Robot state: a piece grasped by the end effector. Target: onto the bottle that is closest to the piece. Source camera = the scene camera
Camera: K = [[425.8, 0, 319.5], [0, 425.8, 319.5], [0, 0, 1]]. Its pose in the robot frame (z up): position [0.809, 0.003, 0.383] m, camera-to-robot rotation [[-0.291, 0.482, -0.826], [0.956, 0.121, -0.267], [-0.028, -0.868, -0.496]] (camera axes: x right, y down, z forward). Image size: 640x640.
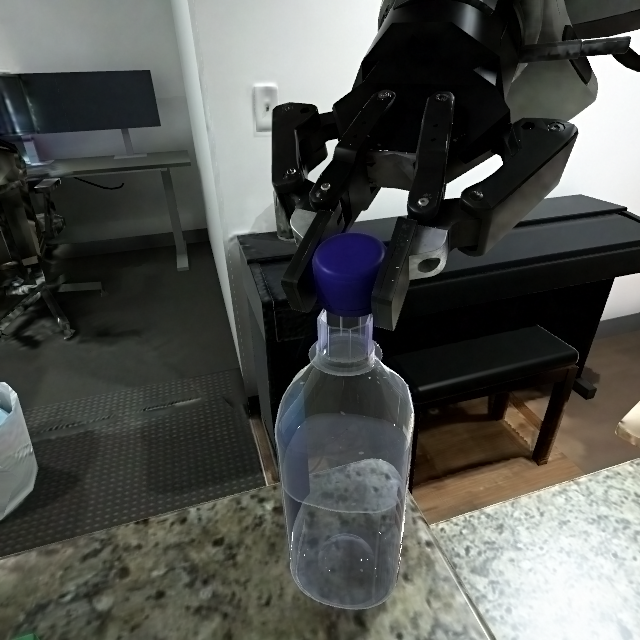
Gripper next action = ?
Tilt the piece's rear end 3° to the right and 17° further from the camera, pivoting on its lower end. Shift the piece 2.9 mm to the left and 2.7 mm further from the camera. Then slide it straight on.

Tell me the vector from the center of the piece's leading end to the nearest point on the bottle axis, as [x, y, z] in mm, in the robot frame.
[-1.9, -3.5, 0.0]

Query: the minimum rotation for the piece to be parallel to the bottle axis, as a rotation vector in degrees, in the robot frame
[1, -17, 0]

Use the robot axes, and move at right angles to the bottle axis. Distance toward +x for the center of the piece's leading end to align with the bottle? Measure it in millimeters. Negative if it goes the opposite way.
-1.9

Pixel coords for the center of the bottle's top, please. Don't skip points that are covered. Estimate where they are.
(345, 316)

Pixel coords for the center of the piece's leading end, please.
(352, 292)

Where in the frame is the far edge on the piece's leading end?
(351, 268)

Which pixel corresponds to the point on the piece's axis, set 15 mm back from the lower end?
(350, 263)

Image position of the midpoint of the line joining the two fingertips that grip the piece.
(337, 307)

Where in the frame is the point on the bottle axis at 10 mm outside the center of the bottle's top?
(345, 294)

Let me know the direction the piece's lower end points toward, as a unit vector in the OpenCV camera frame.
[0.10, 0.68, 0.72]

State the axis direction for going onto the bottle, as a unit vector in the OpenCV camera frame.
[0.03, 0.87, 0.50]

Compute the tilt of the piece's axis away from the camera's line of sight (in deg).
47

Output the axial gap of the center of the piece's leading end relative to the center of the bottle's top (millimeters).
12.7

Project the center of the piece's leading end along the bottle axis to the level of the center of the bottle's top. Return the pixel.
(352, 319)

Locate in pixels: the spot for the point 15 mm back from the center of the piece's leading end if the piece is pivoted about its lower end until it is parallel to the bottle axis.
(352, 257)

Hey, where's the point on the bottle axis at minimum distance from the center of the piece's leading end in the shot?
(345, 289)
